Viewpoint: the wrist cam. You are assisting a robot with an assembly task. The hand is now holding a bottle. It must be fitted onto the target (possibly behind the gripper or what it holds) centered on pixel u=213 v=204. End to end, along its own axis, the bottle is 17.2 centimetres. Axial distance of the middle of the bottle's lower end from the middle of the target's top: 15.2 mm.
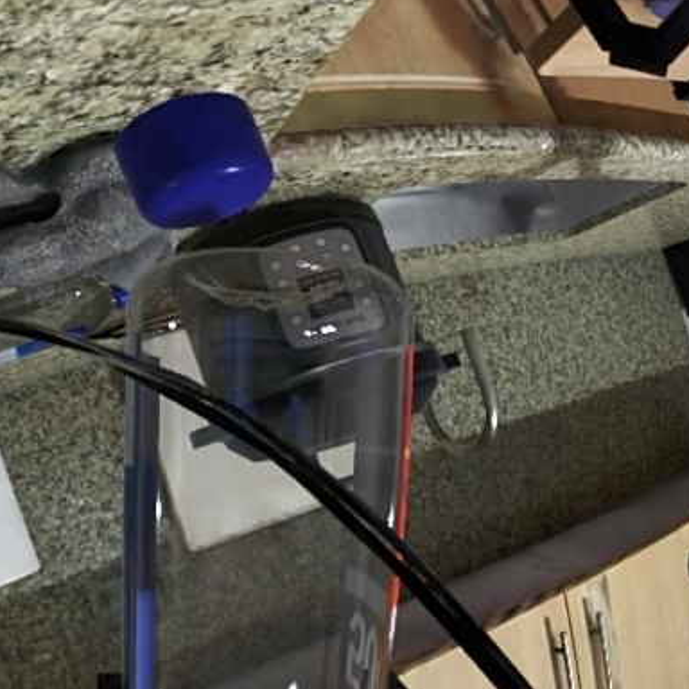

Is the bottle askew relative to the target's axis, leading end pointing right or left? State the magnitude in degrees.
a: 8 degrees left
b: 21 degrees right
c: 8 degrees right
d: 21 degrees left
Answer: b
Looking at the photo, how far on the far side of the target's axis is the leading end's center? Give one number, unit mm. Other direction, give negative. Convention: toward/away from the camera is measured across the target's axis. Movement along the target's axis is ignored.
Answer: 14
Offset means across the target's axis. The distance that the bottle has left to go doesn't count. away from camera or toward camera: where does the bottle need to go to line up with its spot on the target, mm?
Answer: toward camera, 14 mm
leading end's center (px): [267, 273]
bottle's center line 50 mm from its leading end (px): [261, 487]
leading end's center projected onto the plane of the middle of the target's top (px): [245, 216]
